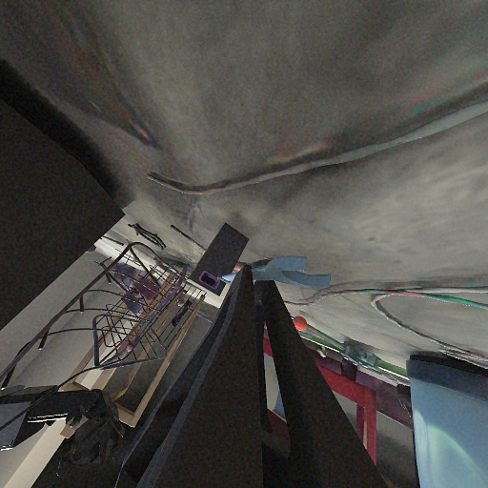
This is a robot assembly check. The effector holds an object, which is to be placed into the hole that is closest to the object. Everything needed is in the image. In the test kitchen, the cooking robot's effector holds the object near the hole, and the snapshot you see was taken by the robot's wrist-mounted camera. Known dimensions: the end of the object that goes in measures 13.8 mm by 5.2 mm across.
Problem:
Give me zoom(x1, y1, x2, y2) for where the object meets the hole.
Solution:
zoom(170, 230, 270, 330)
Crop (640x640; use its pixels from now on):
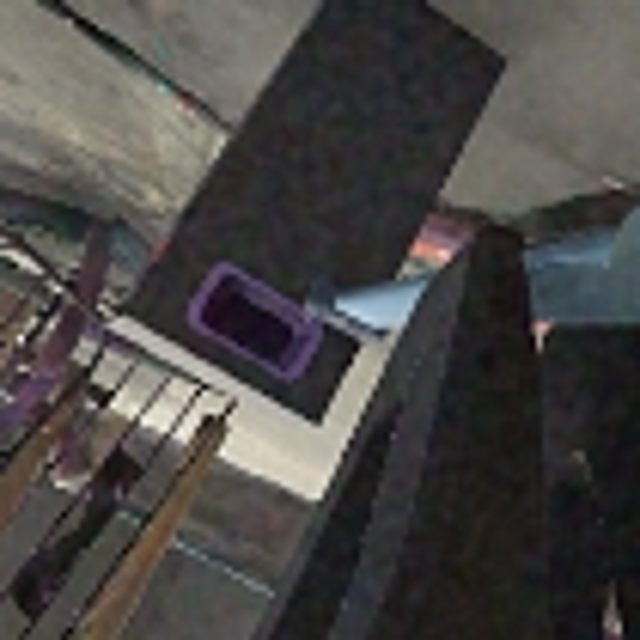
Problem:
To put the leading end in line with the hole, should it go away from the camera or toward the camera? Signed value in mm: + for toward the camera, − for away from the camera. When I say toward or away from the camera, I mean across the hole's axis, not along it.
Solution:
9.6
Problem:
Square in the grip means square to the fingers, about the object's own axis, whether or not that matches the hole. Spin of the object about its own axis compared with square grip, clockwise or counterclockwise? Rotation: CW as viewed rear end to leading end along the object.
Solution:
clockwise
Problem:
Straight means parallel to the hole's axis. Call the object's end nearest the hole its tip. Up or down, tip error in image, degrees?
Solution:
Up 2°
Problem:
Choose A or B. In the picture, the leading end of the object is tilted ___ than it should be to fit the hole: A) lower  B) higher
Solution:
B
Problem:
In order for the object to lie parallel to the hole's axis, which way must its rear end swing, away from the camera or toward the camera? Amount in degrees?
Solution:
away, 6°
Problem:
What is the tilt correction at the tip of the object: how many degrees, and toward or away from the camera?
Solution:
6° toward the camera
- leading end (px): (340, 311)
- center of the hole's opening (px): (257, 321)
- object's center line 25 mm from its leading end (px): (380, 307)
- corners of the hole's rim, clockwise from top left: (225, 268), (316, 323), (288, 374), (194, 320)
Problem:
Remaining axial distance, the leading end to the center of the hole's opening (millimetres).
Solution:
Can't tell exactly from nearly end-on: roughly 11 to 29 mm. A look from the side would settle it.
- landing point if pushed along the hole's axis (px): (313, 318)
